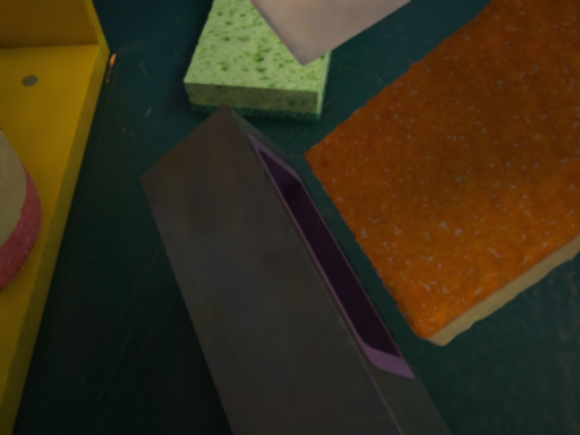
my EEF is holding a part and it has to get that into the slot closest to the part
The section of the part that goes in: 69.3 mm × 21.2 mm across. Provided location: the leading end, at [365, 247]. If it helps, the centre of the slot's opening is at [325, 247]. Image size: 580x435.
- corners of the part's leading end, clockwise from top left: [300, 154], [329, 179], [438, 351], [414, 338]
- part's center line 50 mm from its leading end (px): [510, 140]
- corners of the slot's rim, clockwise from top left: [255, 146], [298, 179], [403, 360], [363, 343]
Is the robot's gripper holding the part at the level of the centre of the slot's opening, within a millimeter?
no
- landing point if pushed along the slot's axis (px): [338, 267]
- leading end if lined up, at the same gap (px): [352, 227]
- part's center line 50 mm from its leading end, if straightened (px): [510, 140]
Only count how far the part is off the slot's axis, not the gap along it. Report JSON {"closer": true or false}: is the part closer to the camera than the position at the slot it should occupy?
{"closer": true}
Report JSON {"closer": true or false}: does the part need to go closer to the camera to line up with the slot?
{"closer": false}
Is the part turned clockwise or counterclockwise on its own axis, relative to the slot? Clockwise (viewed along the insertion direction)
counterclockwise
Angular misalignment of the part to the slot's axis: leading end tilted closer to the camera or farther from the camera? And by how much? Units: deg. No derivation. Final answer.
closer, 0.7 deg
